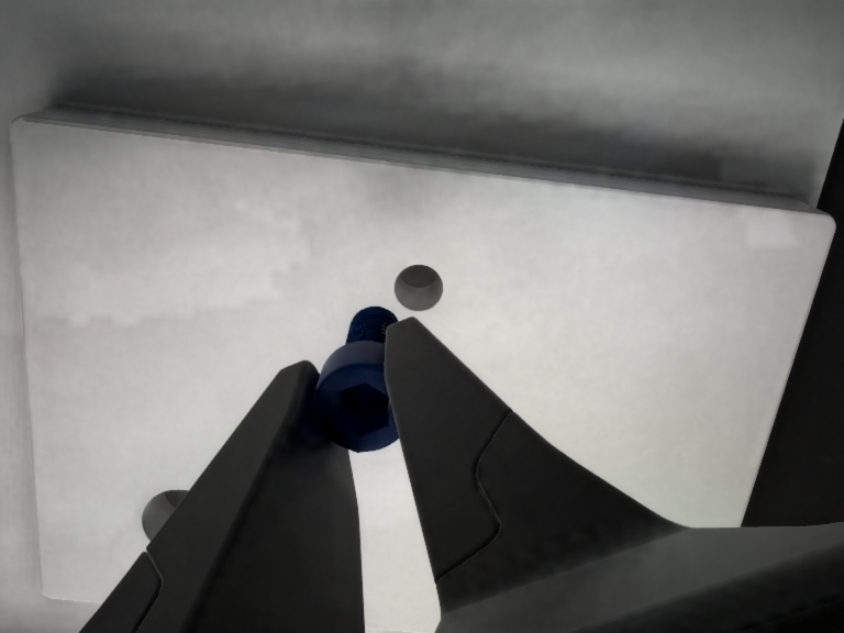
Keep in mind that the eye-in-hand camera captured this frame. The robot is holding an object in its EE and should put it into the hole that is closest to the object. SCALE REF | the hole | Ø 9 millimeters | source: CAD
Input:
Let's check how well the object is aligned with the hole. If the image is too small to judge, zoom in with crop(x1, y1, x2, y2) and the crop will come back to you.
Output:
crop(270, 200, 500, 430)
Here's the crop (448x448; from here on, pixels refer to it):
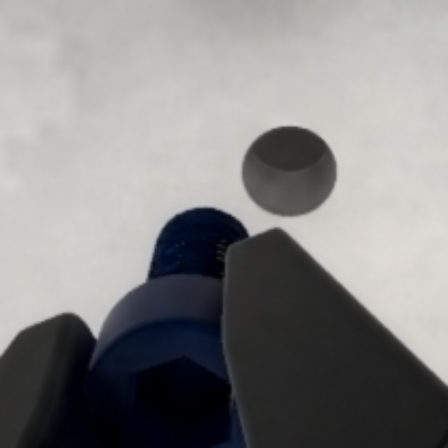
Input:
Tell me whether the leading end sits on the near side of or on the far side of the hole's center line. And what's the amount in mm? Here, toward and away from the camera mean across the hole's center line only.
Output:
0.0 mm
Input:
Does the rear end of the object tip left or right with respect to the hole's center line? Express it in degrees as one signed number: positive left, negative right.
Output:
0.1
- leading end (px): [204, 250]
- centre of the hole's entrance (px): [289, 171]
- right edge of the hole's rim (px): [336, 175]
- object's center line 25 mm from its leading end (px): [183, 386]
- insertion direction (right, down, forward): [0.00, -0.35, 0.94]
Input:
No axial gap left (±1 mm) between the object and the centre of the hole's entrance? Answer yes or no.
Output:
no
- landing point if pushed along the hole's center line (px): [217, 165]
